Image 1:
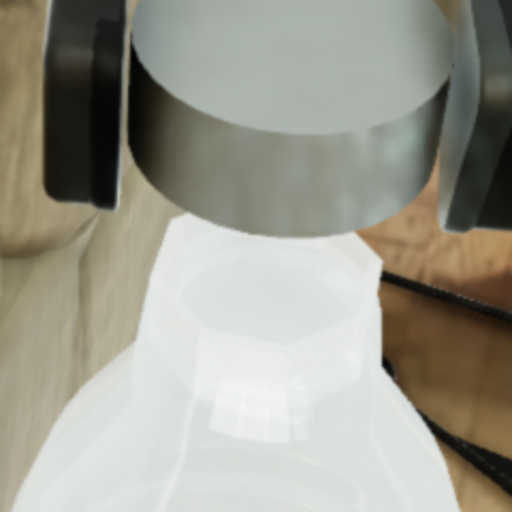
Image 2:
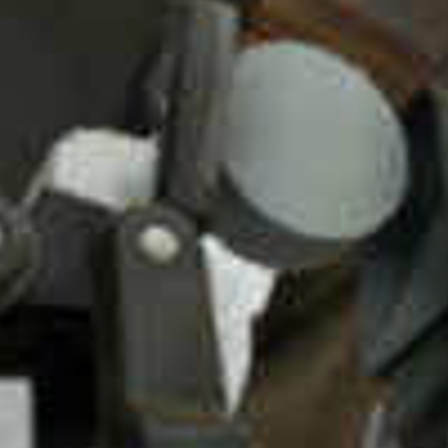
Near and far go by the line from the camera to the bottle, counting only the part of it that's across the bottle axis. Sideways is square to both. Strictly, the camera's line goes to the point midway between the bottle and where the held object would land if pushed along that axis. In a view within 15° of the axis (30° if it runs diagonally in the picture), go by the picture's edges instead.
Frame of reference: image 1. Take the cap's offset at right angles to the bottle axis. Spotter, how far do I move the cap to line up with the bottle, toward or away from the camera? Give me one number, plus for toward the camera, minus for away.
-3 mm
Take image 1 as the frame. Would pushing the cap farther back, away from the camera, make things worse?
No
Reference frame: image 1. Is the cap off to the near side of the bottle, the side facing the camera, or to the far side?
near
